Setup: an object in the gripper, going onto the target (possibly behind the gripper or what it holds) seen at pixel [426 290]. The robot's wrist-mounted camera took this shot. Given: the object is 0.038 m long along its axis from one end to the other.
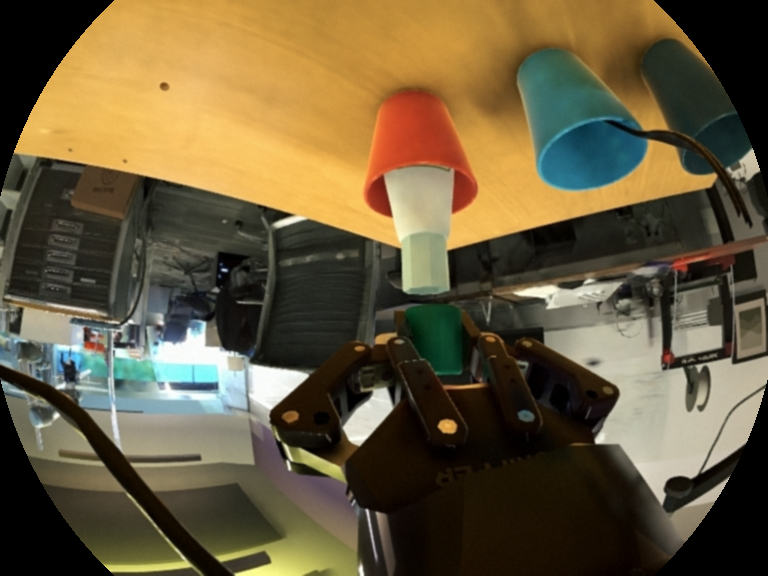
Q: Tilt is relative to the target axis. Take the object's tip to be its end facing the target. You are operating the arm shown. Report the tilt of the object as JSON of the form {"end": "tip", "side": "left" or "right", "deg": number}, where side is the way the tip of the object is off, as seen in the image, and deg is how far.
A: {"end": "tip", "side": "right", "deg": 2}
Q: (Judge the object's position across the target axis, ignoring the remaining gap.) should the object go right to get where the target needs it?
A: no
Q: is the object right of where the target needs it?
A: yes
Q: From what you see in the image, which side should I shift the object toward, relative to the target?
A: The left
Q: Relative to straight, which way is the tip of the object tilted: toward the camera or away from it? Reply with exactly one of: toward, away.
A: away
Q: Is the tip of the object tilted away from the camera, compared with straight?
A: Yes
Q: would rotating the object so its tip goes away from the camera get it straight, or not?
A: no
